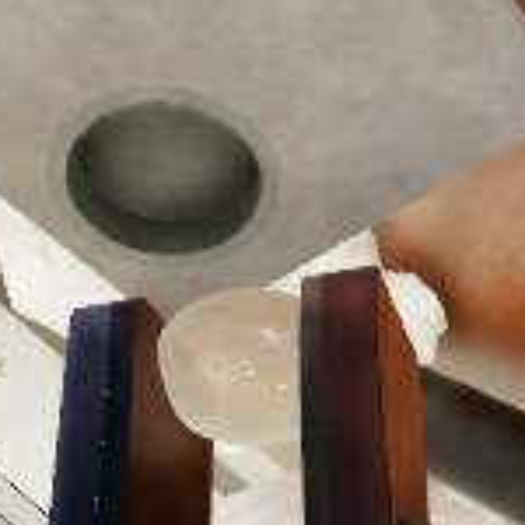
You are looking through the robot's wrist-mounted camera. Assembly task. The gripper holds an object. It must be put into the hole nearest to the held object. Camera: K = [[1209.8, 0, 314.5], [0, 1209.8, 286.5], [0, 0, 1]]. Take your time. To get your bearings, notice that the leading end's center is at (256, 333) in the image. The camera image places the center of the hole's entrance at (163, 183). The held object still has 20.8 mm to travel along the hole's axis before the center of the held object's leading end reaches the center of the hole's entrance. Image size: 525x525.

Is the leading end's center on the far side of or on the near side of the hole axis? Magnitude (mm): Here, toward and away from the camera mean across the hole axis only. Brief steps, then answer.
Leading end at (256, 333), hole at (163, 183)
Gap along the axis ≈ 20.8 mm
Pushed straight in, it lands at (266, 198)
Its miss has a component of 1.9 px to the far side
Scale that way ≈ 6.97 px/mm
Offset = 1.9 / 6.97 = 0.3 mm
Answer: 0.3 mm to the far side
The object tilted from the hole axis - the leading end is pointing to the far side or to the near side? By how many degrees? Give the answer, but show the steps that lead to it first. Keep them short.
Leading end at (256, 333)
10 mm back along its center line: (252, 420)
If it were straight, that would be at (251, 411)
The difference has a component of 9.7 px to the far side
At about 6.93 px/mm, that's 9.7 / 6.93 = 1.4 mm
Its rear end leans asin(1.4 / 10) = 8° that way, so its leading end points to the near side
Answer: 8° to the near side
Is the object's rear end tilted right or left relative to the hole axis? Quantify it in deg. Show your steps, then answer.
Leading end at (256, 333)
10 mm back along its center line: (252, 420)
If it were straight, that would be at (251, 411)
The difference has a component of 2.7 px right
At about 10.73 px/mm, that's 2.7 / 10.73 = 0.3 mm
Its rear end leans asin(0.3 / 10) = 2° that way, so its leading end points left
Answer: 2° right
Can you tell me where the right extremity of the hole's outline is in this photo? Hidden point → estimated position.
(262, 195)
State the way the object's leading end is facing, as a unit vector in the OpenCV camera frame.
[0.01, -0.79, 0.61]
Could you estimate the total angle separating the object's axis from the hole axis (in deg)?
8
